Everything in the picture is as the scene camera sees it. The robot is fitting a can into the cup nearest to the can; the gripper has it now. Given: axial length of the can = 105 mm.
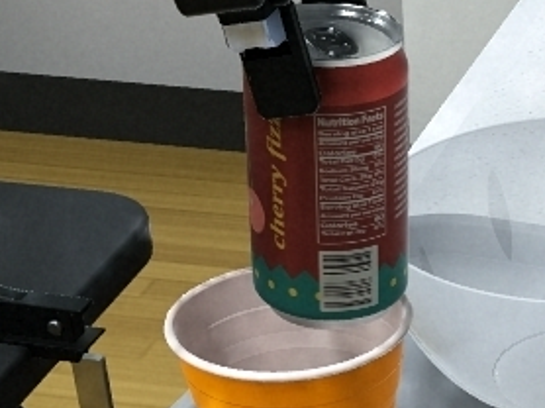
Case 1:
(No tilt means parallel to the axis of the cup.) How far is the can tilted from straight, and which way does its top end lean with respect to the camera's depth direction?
2 degrees, top end toward the camera

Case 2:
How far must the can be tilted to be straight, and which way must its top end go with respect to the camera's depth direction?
2 degrees, top end away from the camera

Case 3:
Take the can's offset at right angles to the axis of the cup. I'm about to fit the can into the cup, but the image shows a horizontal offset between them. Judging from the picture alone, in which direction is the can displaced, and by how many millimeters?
Right, 16.1 mm.

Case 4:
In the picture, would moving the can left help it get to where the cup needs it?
Yes

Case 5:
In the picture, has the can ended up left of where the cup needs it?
No

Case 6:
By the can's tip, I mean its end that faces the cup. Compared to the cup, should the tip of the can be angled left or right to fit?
Right.

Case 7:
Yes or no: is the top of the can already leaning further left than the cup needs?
no
